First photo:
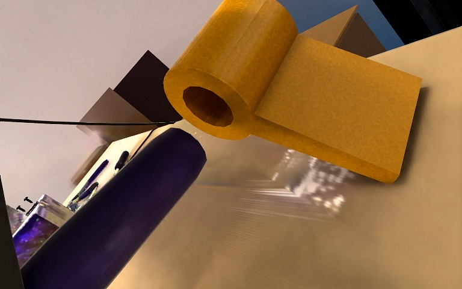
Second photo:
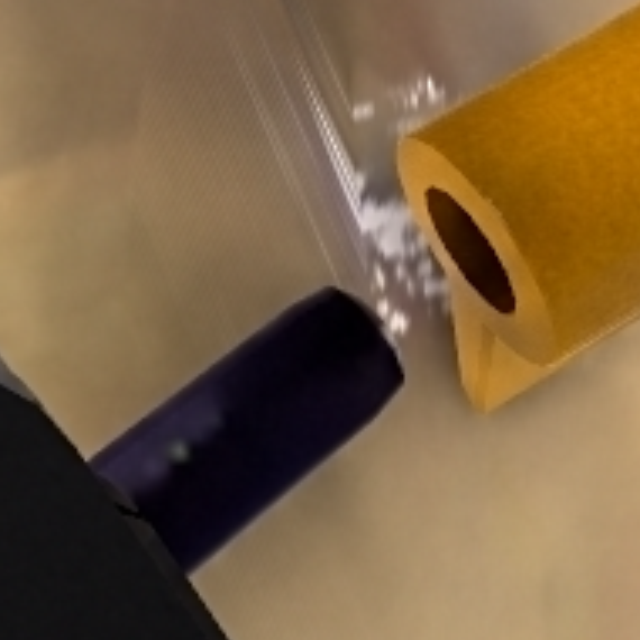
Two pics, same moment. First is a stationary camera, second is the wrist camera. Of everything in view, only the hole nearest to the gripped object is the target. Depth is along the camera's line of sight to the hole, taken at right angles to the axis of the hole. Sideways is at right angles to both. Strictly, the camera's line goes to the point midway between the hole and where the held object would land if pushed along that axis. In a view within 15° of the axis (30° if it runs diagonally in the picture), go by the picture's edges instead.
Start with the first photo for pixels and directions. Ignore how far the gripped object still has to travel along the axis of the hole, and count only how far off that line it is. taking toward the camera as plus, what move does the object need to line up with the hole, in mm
-3 mm
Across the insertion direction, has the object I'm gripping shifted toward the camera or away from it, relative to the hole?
It has shifted toward the camera.
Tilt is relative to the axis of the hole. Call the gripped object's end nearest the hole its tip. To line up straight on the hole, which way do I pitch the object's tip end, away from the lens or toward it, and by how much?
Toward the lens, 7°
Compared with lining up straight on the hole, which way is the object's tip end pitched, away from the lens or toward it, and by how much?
Away from the lens, 7°
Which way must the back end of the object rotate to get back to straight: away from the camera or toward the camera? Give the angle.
Away from the camera, 7°
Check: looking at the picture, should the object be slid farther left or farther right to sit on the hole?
Farther left
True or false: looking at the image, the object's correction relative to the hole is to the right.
False
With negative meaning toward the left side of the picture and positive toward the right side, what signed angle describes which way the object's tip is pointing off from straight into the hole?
+8°
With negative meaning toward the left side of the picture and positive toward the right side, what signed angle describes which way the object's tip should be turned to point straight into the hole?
-8°
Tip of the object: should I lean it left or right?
Left.
